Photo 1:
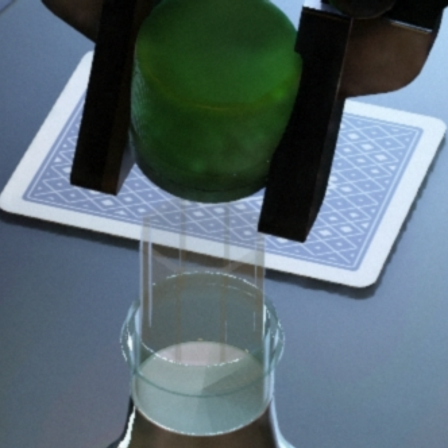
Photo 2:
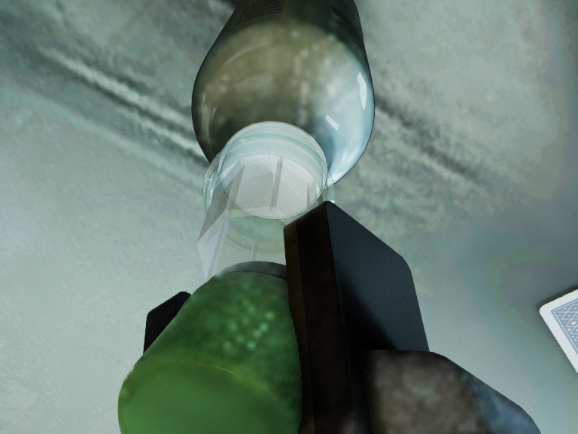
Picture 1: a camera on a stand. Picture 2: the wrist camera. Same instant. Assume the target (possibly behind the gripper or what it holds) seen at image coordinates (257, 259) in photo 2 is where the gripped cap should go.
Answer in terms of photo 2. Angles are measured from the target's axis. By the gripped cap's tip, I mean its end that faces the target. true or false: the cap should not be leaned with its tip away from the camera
true
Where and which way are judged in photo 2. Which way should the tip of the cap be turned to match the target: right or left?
Left
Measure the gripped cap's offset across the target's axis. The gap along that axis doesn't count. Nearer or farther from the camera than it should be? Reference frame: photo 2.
farther
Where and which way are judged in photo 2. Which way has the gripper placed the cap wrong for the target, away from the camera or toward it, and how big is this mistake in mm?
Away from the camera, 3 mm.
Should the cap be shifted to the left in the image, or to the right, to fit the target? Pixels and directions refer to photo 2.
It should be shifted to the left.
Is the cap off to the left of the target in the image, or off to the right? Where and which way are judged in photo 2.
It's off to the right.
